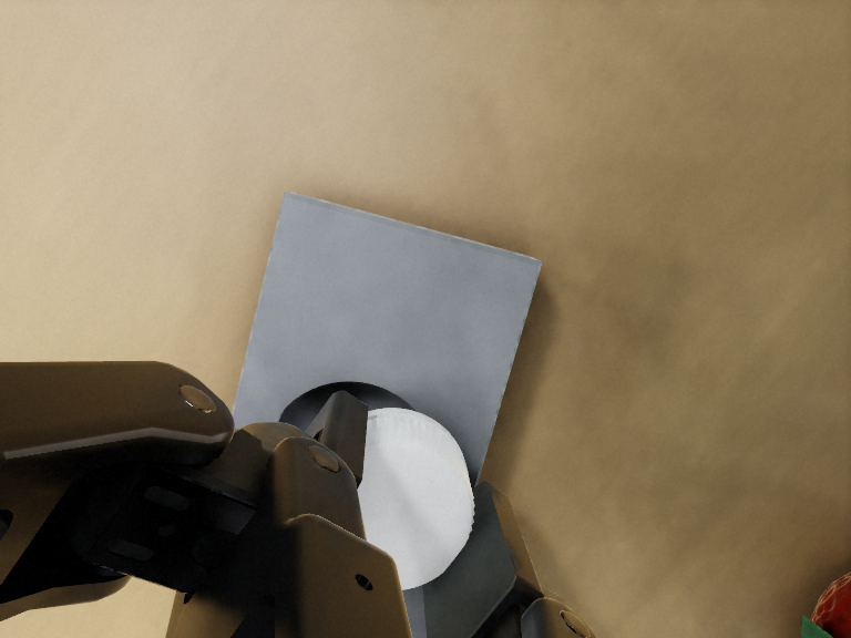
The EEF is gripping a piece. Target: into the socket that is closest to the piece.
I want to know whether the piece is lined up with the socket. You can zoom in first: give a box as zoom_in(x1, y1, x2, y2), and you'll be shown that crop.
zoom_in(200, 168, 670, 638)
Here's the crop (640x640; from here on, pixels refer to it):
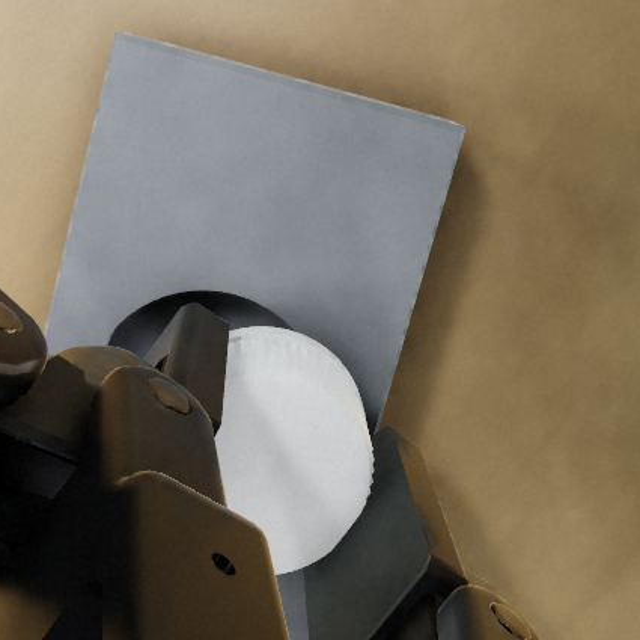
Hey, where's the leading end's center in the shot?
(260, 426)
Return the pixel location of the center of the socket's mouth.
(205, 408)
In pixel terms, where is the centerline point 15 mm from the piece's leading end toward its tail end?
(262, 470)
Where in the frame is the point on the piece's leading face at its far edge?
(235, 520)
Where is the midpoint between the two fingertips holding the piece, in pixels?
(264, 427)
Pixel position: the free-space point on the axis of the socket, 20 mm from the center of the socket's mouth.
(186, 460)
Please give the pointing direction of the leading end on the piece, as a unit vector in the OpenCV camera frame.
[-0.06, -0.18, 0.98]
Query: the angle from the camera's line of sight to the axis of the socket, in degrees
21°
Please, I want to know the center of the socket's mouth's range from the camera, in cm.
15.3 cm
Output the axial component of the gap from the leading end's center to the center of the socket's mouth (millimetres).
1.8 mm
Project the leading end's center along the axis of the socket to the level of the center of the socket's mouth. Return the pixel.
(261, 421)
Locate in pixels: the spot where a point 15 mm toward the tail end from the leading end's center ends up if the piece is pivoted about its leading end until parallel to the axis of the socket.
(253, 466)
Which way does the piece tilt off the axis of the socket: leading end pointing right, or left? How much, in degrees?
Left, 5°
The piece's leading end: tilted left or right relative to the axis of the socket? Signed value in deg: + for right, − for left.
-5
